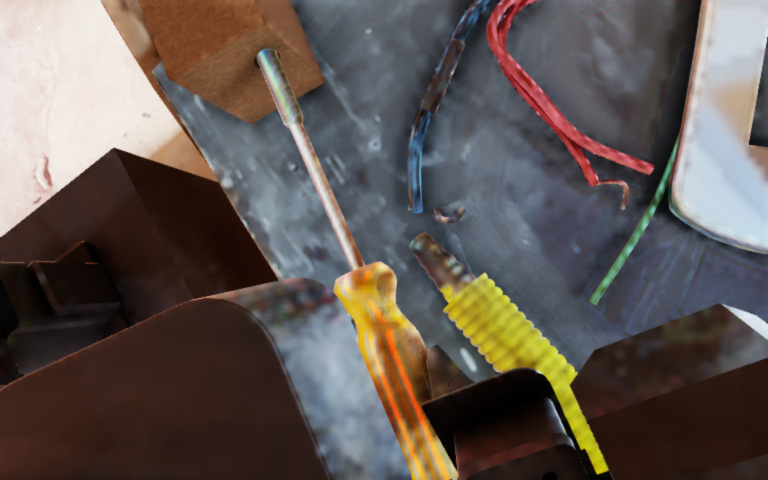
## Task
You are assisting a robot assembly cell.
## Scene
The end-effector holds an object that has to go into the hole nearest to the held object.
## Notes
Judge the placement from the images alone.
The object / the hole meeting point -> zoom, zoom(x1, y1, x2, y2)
zoom(180, 0, 320, 140)
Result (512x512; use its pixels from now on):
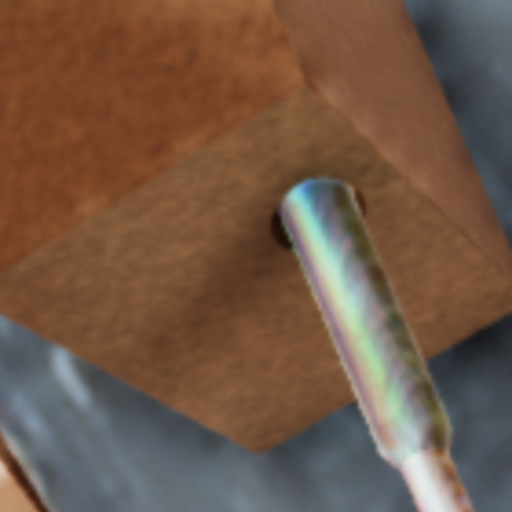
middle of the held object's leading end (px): (314, 199)
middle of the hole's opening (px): (318, 218)
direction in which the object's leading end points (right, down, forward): [-0.39, -0.91, 0.15]
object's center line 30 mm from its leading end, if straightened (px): (408, 427)
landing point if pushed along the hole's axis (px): (308, 185)
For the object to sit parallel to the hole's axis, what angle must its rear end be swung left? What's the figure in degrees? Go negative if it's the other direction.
+0.1
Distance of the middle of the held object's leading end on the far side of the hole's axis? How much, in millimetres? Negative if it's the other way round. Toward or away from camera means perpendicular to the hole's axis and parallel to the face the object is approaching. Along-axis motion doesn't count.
-7
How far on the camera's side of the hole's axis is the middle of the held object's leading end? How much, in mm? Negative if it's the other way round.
+7
